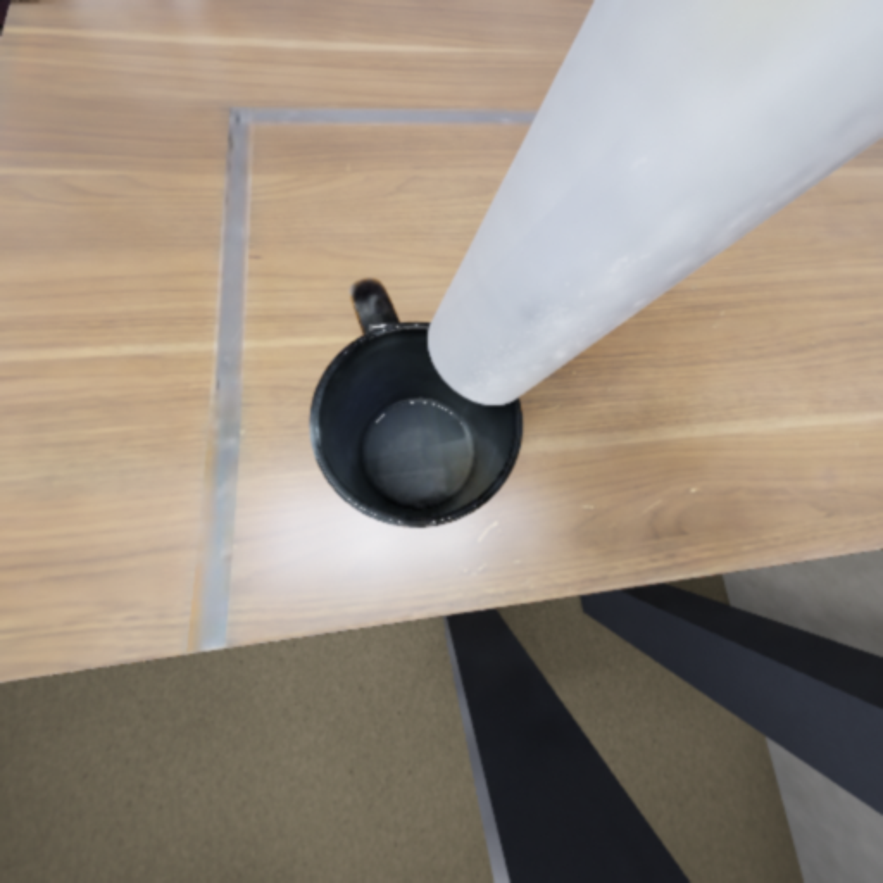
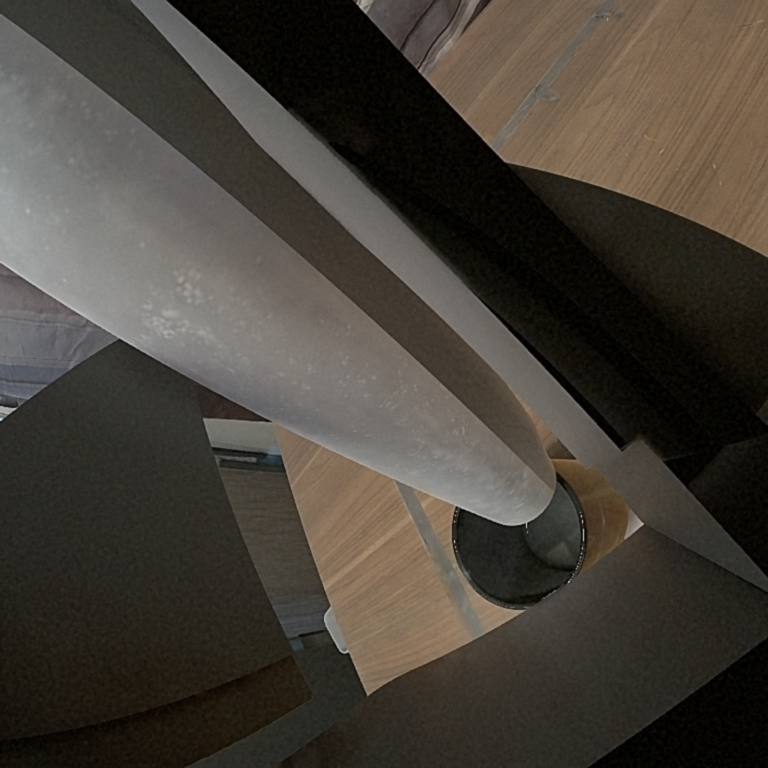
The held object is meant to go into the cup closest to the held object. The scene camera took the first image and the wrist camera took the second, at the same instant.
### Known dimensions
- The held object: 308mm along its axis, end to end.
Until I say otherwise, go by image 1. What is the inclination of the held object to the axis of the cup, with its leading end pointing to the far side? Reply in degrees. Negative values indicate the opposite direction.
-11
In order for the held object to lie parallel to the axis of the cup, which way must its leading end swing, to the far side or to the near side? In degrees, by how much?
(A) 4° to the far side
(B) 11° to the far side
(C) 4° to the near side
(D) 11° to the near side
B
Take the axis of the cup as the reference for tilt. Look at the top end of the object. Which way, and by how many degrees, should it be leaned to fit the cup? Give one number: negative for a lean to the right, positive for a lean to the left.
+15°
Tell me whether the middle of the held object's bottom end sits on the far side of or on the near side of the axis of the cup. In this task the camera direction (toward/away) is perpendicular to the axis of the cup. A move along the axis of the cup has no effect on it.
far side
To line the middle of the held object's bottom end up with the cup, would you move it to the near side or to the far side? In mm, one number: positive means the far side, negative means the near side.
-27.4
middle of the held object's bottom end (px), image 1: (480, 354)
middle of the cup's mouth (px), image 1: (419, 416)
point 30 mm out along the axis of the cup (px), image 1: (419, 389)
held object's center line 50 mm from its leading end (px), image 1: (580, 239)
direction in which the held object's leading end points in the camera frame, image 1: [-0.37, 0.30, 0.88]
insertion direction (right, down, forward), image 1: [-0.08, 0.20, 0.98]
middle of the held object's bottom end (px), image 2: (515, 483)
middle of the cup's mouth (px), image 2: (512, 536)
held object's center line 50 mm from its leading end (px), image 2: (481, 457)
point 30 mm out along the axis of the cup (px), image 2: (483, 543)
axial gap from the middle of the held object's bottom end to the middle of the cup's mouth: 14.3 mm
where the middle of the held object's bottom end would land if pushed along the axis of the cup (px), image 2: (527, 482)
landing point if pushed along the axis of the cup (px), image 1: (474, 369)
